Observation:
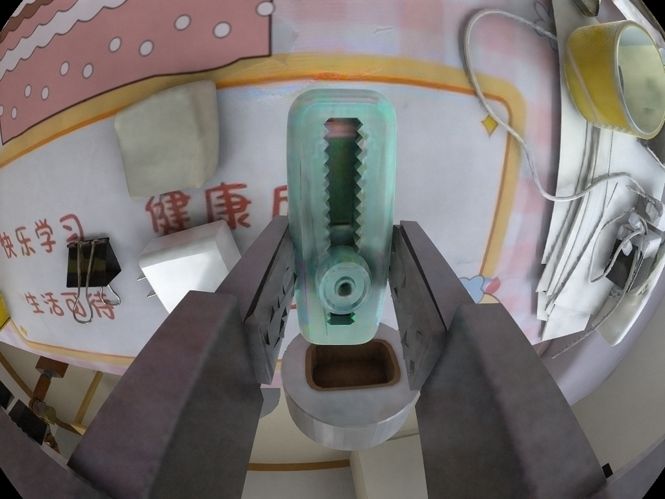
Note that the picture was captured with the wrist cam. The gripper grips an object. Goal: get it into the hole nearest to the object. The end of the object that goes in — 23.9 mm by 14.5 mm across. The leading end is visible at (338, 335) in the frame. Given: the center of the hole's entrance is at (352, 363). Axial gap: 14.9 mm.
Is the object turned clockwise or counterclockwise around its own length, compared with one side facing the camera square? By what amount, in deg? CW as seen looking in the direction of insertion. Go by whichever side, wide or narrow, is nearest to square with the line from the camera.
4° counterclockwise
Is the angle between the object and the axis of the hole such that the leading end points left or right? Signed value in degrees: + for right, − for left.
0
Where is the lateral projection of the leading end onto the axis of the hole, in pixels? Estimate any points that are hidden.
(354, 334)
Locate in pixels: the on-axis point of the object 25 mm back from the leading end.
(340, 269)
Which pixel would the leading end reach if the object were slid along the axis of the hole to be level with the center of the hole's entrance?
(338, 363)
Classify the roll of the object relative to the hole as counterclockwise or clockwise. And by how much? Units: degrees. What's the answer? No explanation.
2° clockwise
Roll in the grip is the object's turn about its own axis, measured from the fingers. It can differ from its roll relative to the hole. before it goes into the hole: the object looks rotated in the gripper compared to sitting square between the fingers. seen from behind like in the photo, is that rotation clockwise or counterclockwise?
counterclockwise
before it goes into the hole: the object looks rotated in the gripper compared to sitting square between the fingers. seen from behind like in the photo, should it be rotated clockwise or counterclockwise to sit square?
clockwise
